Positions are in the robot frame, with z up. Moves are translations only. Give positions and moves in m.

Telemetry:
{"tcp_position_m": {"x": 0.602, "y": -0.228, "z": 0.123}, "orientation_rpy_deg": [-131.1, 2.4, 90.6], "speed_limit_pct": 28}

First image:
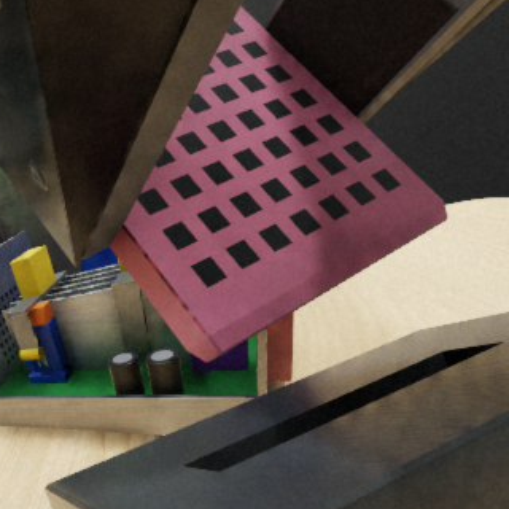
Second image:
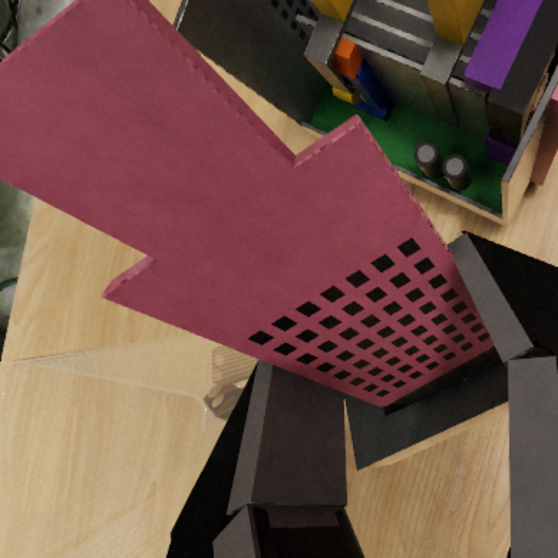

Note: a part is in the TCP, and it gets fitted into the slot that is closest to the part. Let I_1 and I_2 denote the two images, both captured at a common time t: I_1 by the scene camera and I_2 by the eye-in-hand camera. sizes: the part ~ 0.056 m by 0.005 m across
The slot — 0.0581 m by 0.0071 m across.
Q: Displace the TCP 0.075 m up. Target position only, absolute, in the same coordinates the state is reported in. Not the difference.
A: {"x": 0.602, "y": -0.228, "z": 0.198}
